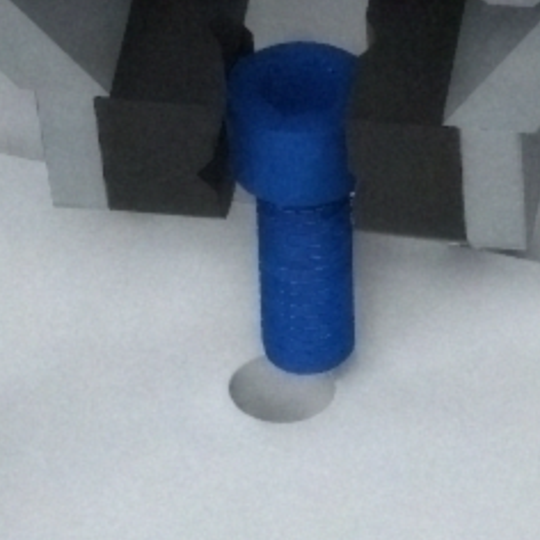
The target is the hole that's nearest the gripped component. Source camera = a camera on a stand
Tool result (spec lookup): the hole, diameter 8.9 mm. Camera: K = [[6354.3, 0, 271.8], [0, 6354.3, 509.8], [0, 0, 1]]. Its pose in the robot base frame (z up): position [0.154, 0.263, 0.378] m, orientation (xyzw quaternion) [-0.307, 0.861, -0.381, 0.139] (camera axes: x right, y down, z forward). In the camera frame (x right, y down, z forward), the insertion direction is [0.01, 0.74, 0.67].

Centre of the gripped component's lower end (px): (308, 343)
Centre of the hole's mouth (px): (282, 386)
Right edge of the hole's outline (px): (335, 386)
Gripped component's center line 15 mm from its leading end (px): (303, 209)
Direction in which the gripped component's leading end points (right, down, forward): [0.03, 0.74, 0.67]
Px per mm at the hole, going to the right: 11.6
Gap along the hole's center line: 2.8 mm
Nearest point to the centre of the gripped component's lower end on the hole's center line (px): (282, 362)
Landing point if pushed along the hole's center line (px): (308, 368)
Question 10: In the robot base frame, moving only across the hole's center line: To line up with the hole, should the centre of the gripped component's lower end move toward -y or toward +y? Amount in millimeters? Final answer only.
+y, 3.3 mm
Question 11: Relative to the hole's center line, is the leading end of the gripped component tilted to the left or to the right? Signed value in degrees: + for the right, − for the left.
1
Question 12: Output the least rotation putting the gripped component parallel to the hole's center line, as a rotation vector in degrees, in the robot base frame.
[1, -1, 0]
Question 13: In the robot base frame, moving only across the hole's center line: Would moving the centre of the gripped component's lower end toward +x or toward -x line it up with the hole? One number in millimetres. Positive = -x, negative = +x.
-0.2
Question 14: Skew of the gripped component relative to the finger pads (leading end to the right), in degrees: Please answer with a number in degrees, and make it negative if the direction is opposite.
0
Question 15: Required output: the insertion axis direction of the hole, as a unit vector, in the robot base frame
[0.00, 0.00, -1.00]
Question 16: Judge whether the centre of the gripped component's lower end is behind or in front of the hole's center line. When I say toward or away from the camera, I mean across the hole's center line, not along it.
Behind
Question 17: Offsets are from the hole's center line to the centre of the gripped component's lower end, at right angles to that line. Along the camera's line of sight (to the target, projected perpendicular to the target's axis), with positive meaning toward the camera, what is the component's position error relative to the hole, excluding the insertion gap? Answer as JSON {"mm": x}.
{"mm": -2.4}
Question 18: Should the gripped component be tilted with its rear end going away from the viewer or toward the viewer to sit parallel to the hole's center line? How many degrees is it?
0°
